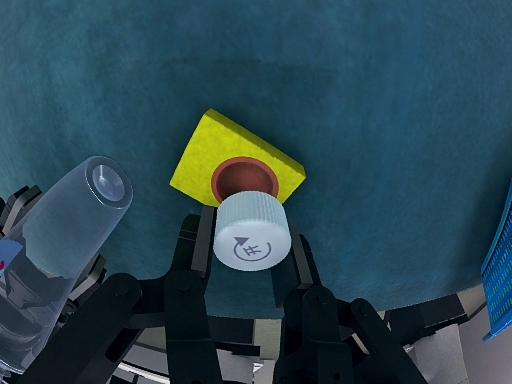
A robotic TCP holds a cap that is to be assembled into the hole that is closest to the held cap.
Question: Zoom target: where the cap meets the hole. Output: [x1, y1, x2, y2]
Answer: [160, 130, 310, 280]
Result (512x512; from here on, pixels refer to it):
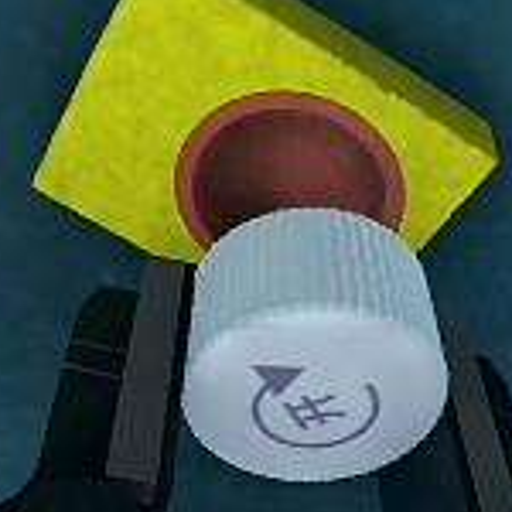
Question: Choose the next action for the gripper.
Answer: Swing the cap's rear end 8° left, pivoting on its leading end. Shift the cap 5.7 mm left and 3.1 mm farther from the camera. Then guide it straight in.
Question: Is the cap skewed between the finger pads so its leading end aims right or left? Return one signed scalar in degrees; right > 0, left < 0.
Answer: 0
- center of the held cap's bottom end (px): (308, 303)
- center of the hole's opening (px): (287, 197)
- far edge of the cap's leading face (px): (293, 383)
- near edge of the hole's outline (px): (301, 110)
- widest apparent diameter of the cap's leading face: 238 px
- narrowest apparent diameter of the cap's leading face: 177 px
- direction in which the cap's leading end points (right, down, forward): [-0.06, -0.57, 0.82]
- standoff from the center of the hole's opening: 29.3 mm
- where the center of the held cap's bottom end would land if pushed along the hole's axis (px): (324, 187)
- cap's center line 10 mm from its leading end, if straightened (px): (301, 355)
